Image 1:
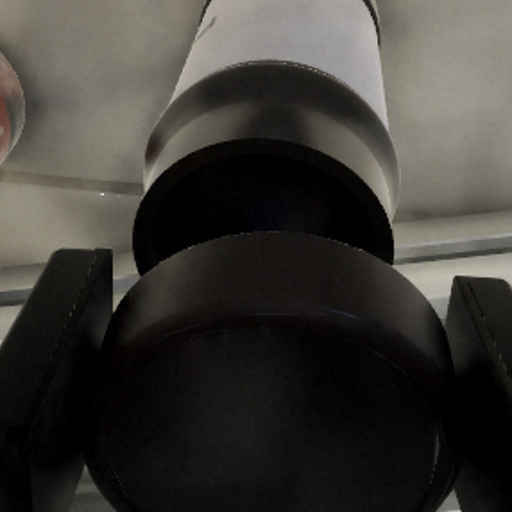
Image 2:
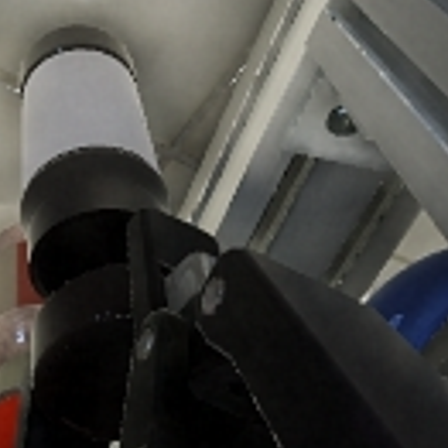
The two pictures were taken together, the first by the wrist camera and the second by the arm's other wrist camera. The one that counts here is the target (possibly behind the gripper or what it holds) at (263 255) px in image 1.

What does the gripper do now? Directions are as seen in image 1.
Move the held cap 3.4 mm left and 1.7 mm towards the camera. Then slide it straight on.
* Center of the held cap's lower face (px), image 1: (276, 374)
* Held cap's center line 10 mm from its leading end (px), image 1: (273, 432)
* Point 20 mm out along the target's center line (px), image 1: (253, 343)
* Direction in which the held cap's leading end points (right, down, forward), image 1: [0.01, -0.54, 0.84]
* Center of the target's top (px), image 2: (103, 265)
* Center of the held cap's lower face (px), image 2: (127, 331)
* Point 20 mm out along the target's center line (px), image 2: (111, 326)
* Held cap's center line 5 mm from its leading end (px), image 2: (129, 348)
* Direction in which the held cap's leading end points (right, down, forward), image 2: [-0.10, -0.51, 0.85]
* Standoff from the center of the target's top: 23.7 mm
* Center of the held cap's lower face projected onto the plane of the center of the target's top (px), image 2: (114, 259)
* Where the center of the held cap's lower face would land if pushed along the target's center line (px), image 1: (284, 266)
